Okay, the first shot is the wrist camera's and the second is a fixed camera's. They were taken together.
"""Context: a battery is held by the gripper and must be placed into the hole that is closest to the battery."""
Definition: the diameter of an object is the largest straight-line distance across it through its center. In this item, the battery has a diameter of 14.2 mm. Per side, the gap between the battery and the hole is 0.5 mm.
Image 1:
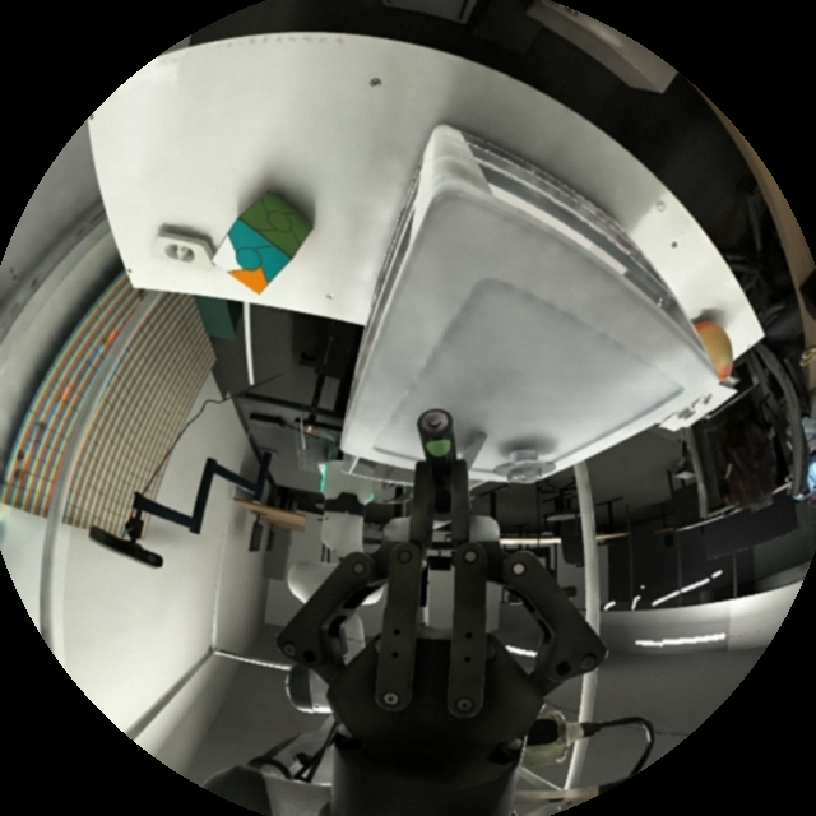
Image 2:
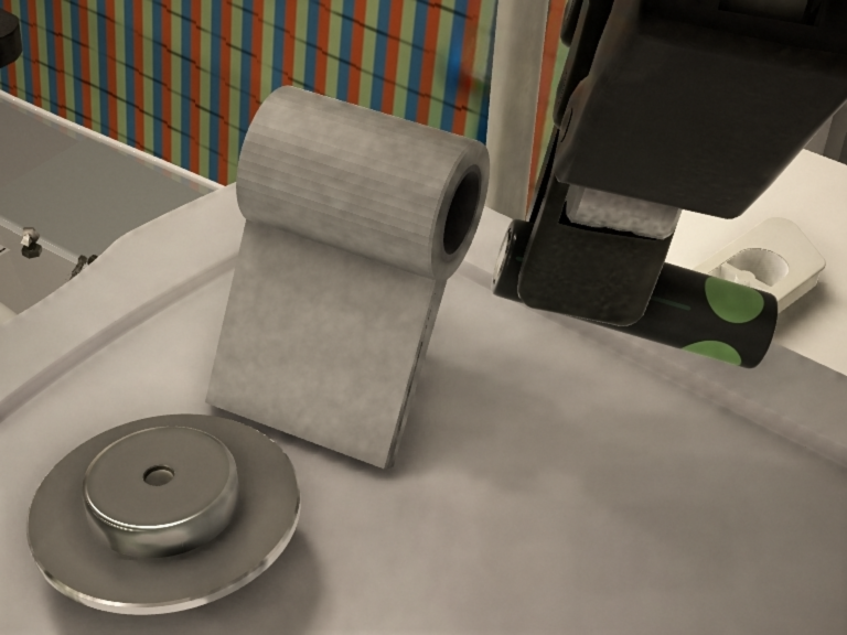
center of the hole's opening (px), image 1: (444, 498)
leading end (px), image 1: (445, 481)
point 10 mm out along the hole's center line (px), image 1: (448, 494)
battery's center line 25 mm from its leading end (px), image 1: (441, 455)
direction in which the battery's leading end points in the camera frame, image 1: [0.19, 0.67, 0.72]
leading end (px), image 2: (501, 255)
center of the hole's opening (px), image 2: (461, 213)
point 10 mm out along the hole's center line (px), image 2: (514, 229)
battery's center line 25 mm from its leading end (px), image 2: (634, 294)
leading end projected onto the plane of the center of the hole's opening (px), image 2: (461, 243)
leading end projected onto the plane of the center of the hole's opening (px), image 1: (442, 485)

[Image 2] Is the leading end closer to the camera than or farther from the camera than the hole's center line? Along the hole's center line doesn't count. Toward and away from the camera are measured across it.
farther

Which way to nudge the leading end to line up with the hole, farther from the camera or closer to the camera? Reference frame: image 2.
closer

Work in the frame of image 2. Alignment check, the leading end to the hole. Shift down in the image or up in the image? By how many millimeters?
5.1 mm up

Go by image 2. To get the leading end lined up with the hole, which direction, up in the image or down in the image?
up

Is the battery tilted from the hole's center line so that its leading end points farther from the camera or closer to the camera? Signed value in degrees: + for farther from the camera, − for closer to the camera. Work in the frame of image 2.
-22

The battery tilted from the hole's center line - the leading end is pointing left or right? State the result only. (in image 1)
right

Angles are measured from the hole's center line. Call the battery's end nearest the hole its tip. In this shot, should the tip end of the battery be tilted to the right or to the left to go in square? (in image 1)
It should be tilted to the left.
